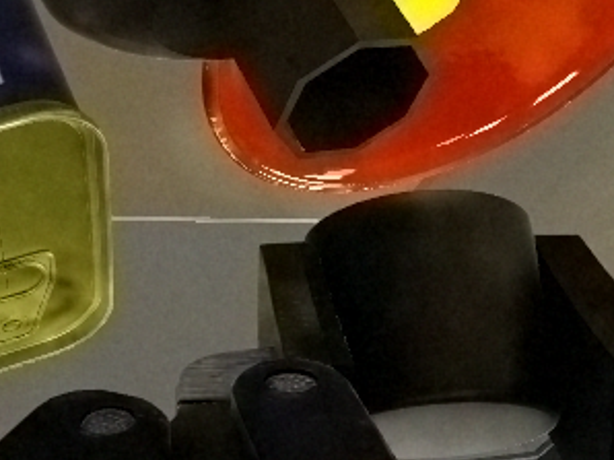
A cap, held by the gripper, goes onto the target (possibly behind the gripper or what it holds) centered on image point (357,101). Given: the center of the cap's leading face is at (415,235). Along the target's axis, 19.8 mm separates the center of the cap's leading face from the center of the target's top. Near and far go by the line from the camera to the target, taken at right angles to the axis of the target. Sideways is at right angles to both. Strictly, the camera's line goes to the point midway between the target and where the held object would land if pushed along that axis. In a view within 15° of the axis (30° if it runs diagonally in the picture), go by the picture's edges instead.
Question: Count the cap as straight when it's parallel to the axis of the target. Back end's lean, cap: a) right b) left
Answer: b

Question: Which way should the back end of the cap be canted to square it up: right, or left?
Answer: It should be canted right.

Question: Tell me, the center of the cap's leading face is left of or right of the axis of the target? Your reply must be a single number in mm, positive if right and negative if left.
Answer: -2.7

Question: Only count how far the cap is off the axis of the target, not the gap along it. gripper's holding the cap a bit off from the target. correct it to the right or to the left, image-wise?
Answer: to the right

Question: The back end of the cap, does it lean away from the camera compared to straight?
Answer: Yes

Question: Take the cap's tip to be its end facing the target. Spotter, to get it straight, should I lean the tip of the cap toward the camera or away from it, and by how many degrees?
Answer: Away from the camera, 2°

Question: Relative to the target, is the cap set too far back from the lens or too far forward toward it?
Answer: Too far back from the lens, 4.9 mm.

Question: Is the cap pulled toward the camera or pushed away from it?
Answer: pushed

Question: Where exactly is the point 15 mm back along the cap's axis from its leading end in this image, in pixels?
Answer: (428,343)

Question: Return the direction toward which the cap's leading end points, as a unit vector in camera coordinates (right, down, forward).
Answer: [-0.02, -0.88, 0.48]

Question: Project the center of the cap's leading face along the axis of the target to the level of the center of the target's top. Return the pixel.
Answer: (350,127)

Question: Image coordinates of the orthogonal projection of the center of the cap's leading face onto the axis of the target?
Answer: (424,210)
